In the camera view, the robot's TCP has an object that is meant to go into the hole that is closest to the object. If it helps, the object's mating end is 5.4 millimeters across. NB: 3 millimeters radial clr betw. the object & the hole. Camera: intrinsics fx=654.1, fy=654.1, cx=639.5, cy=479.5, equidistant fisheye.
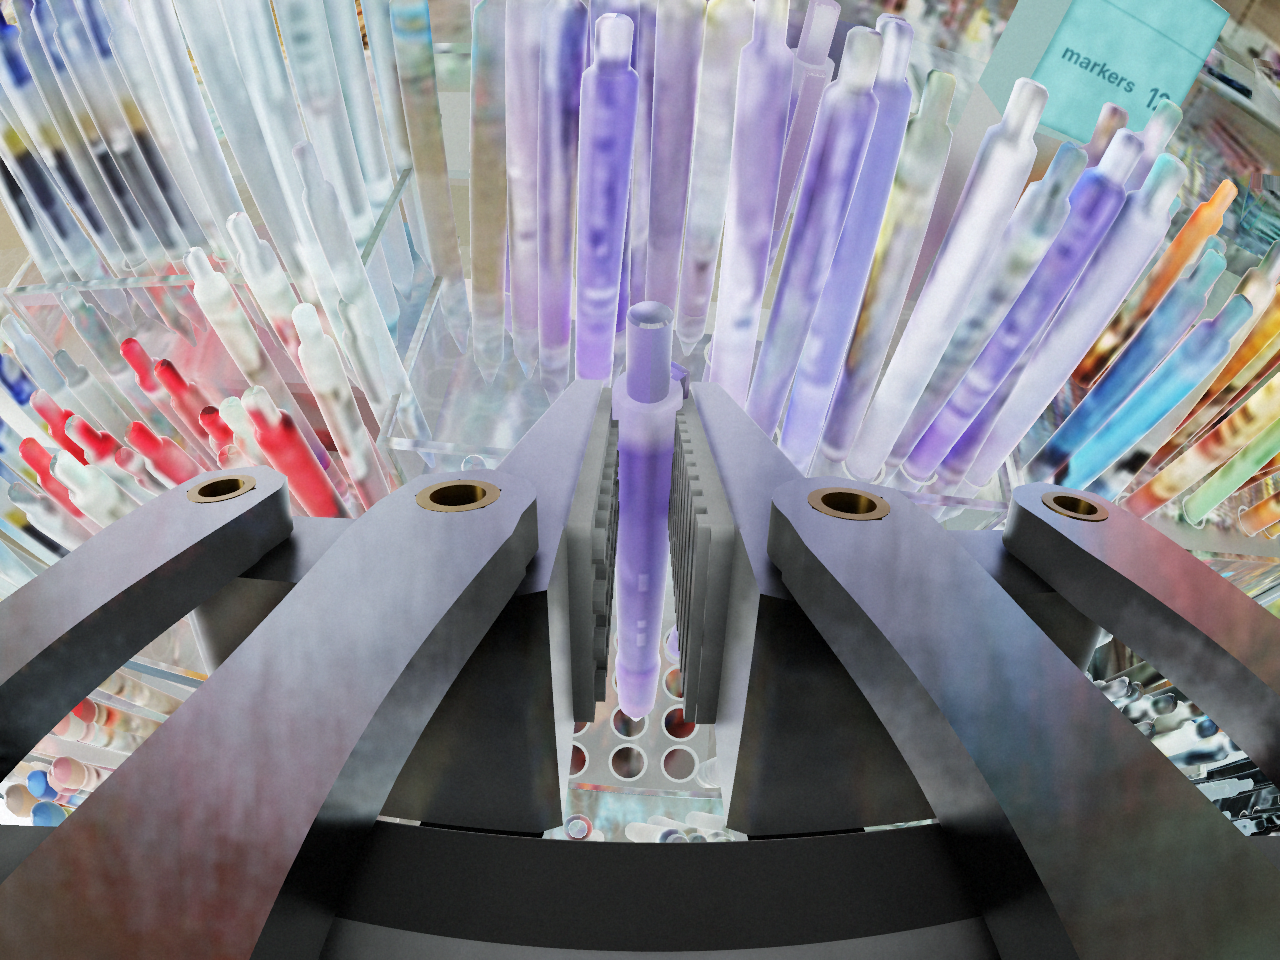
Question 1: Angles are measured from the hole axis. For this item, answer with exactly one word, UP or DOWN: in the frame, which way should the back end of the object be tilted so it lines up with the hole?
DOWN

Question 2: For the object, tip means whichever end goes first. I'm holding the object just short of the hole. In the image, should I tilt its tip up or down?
Up

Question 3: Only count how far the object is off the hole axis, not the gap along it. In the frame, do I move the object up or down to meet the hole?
up

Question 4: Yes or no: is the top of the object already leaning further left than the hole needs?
yes
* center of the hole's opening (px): (629, 721)
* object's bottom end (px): (635, 719)
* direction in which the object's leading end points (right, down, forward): [-0.02, 0.65, 0.76]
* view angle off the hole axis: 8°

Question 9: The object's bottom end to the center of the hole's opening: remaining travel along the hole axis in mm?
Unclear when looking along the axis: probably 18 to 43 mm. A side view would settle it.
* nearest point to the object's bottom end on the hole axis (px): (636, 709)
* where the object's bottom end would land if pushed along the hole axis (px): (629, 729)
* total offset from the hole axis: 3.2 mm
